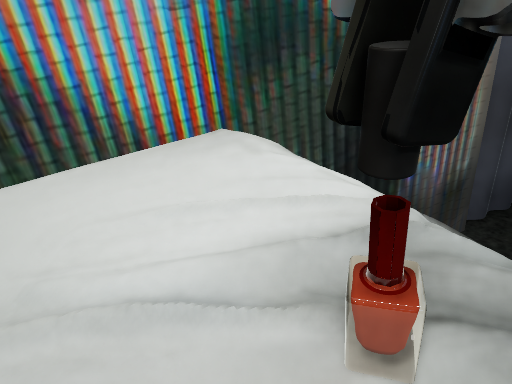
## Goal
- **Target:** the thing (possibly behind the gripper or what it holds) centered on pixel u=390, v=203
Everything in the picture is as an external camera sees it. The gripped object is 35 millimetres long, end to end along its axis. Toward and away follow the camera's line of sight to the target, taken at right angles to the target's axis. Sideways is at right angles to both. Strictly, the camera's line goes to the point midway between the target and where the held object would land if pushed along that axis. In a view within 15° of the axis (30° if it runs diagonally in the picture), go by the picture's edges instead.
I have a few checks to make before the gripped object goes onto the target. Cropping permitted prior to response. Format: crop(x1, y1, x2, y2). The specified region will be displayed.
crop(252, 20, 512, 280)
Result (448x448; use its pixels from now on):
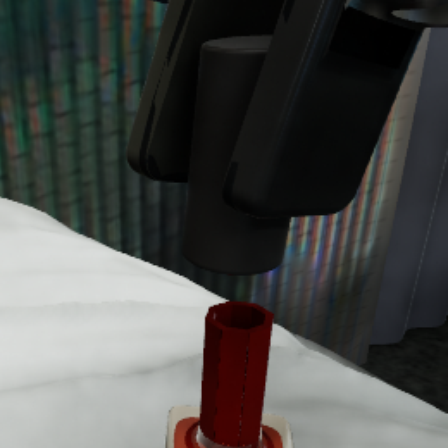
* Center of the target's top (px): (239, 316)
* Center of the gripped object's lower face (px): (230, 254)
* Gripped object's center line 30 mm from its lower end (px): (256, 74)
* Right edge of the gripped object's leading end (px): (282, 259)
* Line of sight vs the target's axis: 60°
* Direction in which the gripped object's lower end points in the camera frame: [0.06, 0.87, 0.49]
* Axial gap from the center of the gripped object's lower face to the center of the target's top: 15.2 mm
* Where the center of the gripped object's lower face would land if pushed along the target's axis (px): (225, 328)
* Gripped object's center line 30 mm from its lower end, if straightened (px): (243, 74)
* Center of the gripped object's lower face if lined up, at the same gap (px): (245, 243)

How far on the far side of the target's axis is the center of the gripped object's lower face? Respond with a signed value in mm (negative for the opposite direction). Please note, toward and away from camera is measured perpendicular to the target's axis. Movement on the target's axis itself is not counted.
-4.9

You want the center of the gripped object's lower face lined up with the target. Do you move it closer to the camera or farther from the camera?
Farther

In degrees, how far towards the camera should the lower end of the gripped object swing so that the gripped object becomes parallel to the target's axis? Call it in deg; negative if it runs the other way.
1

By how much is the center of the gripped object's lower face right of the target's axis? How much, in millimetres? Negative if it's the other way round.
-2.3
